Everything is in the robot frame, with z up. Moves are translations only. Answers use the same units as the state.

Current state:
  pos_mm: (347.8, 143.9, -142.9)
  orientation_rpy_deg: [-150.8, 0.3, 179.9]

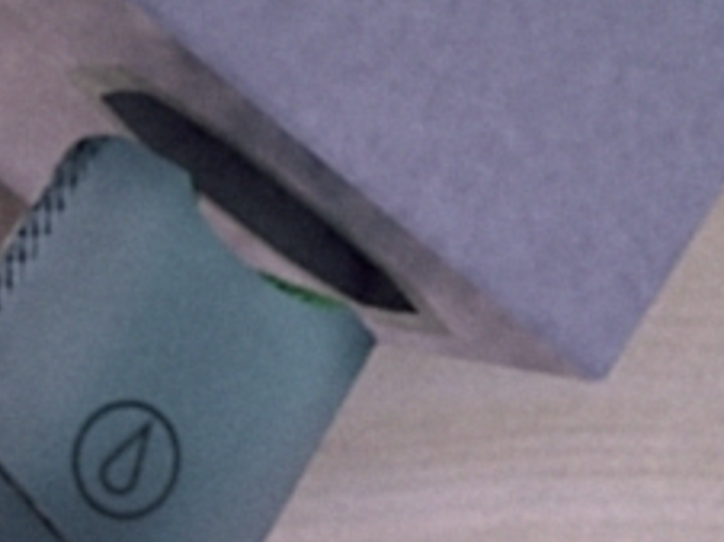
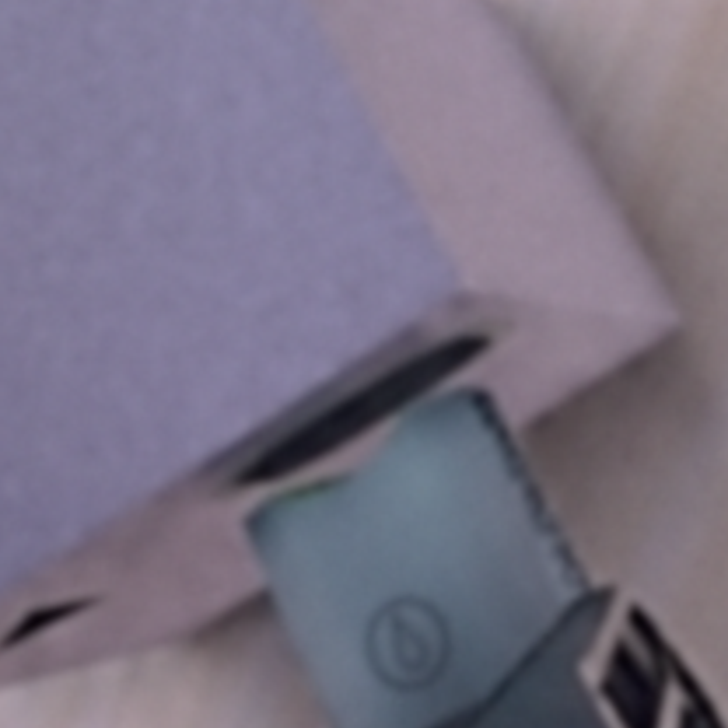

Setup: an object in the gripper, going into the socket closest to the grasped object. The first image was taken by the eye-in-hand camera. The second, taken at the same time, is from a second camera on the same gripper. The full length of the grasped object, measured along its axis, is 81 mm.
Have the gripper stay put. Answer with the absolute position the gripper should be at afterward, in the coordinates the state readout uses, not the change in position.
(347.8, 143.9, -142.9)

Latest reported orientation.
[-150.8, 0.3, 179.9]
